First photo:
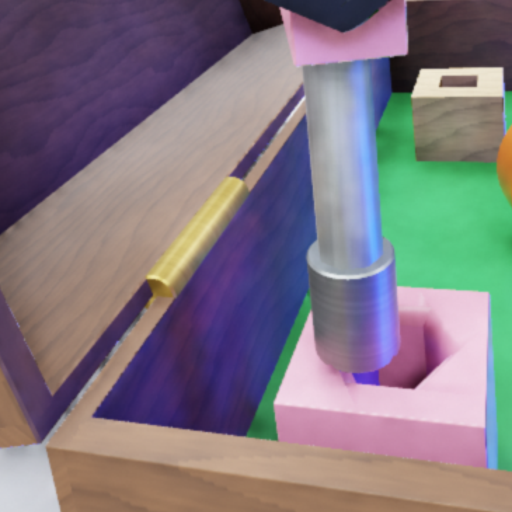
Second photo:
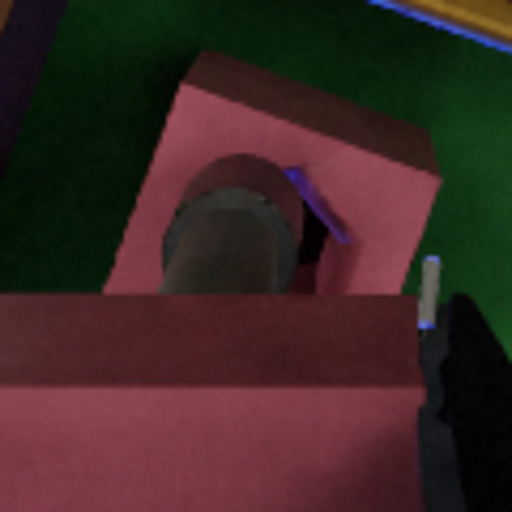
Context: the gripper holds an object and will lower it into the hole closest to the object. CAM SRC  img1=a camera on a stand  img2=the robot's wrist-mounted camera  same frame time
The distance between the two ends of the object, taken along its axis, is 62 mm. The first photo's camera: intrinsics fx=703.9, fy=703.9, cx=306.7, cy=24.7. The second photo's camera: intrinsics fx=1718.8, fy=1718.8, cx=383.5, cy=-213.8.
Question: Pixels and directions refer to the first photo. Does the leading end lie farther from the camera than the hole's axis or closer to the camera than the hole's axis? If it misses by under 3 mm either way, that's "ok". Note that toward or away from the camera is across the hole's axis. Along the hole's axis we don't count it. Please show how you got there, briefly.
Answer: The first photo: leading end at (357, 344), hole at (391, 342)
The second photo: leading end at (241, 215), hole at (263, 262)
Let g be the gap along the axis, d the offset away from the first photo's camera, and s the offset to the right in the first photo
s ≈ -4.5 mm
In the first photo it looks 0.0 mm out along the axis: 0.79 g + 0.61 d + 0.02 s = 0.0
In the second photo it looks -2.8 mm across the axis (right is positive): 1.0 d + 0.09 s = -2.8
Solving: g = 2.0 mm, d = -2.4 mm
Answer: ok
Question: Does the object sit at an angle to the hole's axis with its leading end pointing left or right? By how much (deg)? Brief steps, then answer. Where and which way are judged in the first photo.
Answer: Leading end at (357, 344)
30 mm back along its center line: (341, 135)
If it were straight, that would be at (335, 135)
The difference has a component of 5.8 px right
At about 8.09 px/mm, that's 5.8 / 8.09 = 0.7 mm
Its rear end leans asin(0.7 / 30) = 1° that way, so its leading end points left
Answer: 1° left
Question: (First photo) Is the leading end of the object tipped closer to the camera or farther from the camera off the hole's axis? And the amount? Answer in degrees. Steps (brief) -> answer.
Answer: Leading end at (357, 344)
30 mm back along its center line: (341, 135)
If it were straight, that would be at (335, 135)
The difference has a component of 0.8 px closer to the camera
At about 3.13 px/mm, that's 0.8 / 3.13 = 0.3 mm
Its rear end leans asin(0.3 / 30) = 1° that way, so its leading end points farther from the camera
Answer: 1° farther
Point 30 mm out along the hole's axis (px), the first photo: (372, 139)
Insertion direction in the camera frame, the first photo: [0.11, 0.97, 0.23]
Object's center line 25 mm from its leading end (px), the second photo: (217, 295)
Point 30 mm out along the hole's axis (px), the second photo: (242, 362)
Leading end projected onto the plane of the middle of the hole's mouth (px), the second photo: (243, 210)
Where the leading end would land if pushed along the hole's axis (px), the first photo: (358, 356)
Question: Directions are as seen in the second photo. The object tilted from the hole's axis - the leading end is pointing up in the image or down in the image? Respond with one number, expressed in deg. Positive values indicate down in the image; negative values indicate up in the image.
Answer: -1
